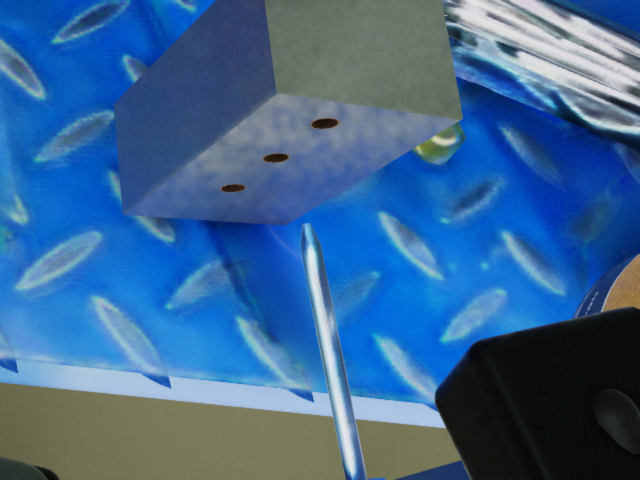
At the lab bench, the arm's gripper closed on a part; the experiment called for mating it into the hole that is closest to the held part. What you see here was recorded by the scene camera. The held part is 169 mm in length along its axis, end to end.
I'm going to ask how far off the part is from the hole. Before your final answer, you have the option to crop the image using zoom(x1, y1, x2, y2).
zoom(210, 130, 410, 330)
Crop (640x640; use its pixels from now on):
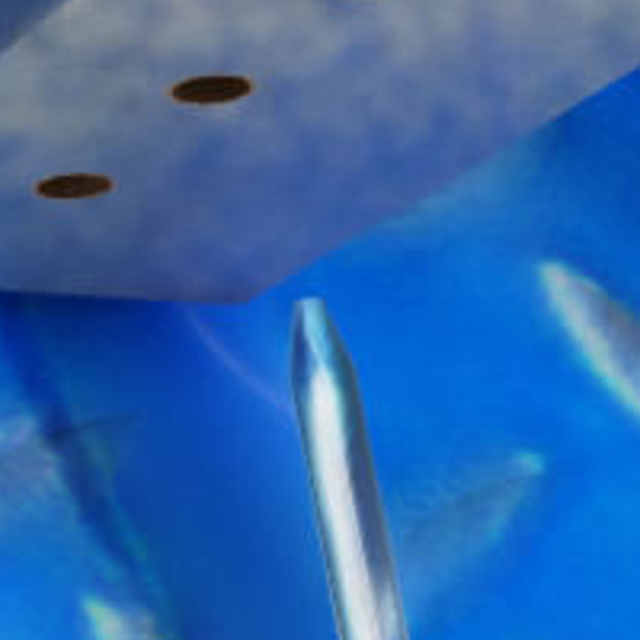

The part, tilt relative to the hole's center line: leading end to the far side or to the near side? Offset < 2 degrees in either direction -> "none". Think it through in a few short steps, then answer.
If it were straight, the part would be seen about 73° from end-on
It's seen about 85° from end-on
Its tail end leans 85 - 73 = 12° to the far side, so its leading end points to the near side
=> near side

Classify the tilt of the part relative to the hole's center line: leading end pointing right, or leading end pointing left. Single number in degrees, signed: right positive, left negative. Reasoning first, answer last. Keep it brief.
Leading end at [307, 299]
20 mm back along its center line: [353, 529]
If it were straight, that would be at [337, 525]
The difference has a component of 15.9 px right
At about 11.86 px/mm, that's 15.9 / 11.86 = 1.3 mm
Its tail end leans asin(1.3 / 20) = 4° that way, so its leading end points left
=> -4

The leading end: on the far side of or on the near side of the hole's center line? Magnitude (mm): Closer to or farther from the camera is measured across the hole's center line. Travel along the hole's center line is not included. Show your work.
Leading end at [307, 299], hole at [211, 90]
Gap along the axis ≈ 18.2 mm
Pushed straight in, it lands at [280, 100]
Its miss has a component of 19.1 px to the far side
Scale that way ≈ 4.08 px/mm
Offset = 19.1 / 4.08 = 4.7 mm
=> 4.7 mm to the far side
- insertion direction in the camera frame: [-0.13, -0.95, 0.28]
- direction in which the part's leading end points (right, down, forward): [-0.20, -0.98, 0.08]
